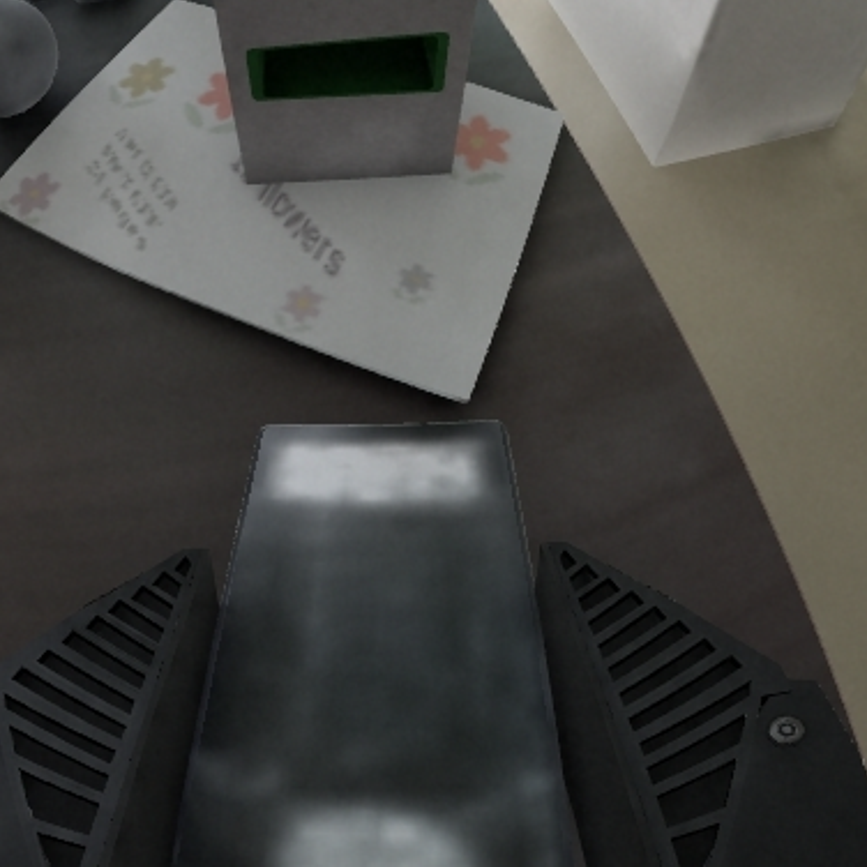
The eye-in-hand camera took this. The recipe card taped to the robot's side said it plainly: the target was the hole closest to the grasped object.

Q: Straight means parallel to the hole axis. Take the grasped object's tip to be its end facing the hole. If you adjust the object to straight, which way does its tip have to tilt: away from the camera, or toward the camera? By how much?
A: Toward the camera, 27.1 degrees
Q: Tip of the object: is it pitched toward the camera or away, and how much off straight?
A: Away, 27.1°
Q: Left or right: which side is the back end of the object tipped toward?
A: Left
